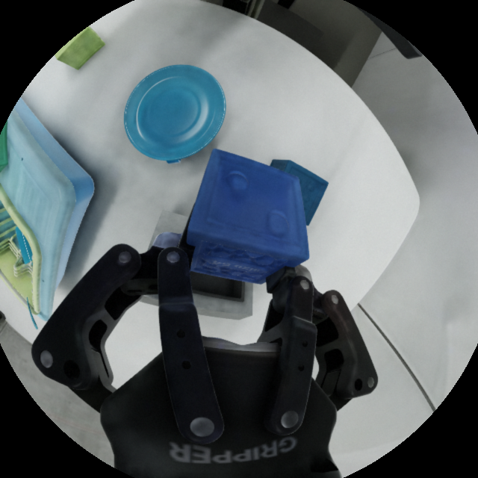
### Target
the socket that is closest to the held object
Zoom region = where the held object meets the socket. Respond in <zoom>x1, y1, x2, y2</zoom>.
<zoom>130, 150, 300, 320</zoom>
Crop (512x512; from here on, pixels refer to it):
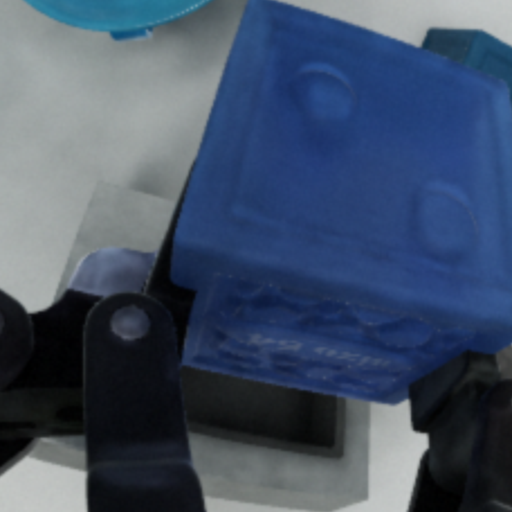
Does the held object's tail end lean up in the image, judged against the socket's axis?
No
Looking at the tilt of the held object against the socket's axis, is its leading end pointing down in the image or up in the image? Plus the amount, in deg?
Up, 6°
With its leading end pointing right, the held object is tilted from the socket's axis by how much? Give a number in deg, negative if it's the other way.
5
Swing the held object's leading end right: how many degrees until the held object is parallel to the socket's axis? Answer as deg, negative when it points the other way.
-5
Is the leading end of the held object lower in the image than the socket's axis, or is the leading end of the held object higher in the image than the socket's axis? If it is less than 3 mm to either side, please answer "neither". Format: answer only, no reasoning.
neither
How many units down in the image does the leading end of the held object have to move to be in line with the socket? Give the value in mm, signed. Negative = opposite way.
0
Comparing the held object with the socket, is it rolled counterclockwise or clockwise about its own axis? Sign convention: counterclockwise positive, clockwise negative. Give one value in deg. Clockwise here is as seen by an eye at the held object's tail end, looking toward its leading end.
0
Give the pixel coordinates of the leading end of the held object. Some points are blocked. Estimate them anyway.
[297, 278]
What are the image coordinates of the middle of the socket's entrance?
[254, 344]
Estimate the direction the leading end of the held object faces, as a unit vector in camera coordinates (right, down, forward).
[-0.31, 0.43, 0.85]
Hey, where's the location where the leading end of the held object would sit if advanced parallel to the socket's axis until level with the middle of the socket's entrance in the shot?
[251, 345]
